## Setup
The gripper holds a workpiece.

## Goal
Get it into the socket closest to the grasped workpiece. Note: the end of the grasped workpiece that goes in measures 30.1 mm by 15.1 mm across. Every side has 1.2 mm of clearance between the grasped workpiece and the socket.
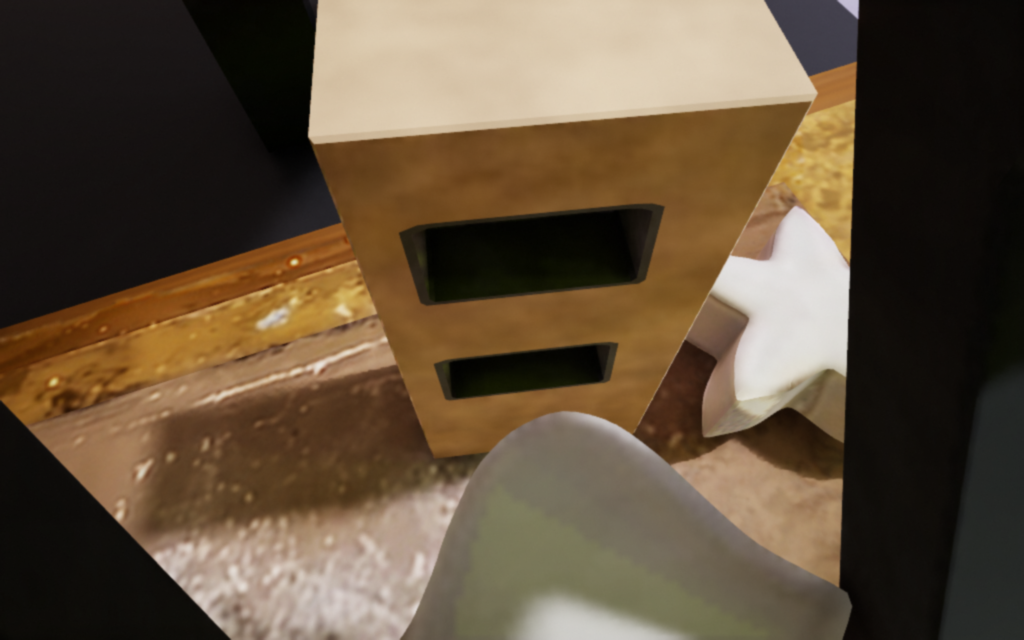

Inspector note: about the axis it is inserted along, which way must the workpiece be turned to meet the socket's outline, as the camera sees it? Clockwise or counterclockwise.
clockwise
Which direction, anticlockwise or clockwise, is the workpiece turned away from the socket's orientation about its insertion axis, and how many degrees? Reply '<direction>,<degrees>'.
anticlockwise,16
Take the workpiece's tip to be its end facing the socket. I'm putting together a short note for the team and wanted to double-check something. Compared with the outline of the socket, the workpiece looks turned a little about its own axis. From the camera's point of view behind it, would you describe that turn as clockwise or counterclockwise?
Counterclockwise
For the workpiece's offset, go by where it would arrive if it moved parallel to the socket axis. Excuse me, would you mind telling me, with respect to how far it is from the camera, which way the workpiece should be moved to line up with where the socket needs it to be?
Farther from the camera
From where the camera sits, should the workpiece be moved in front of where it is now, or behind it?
behind
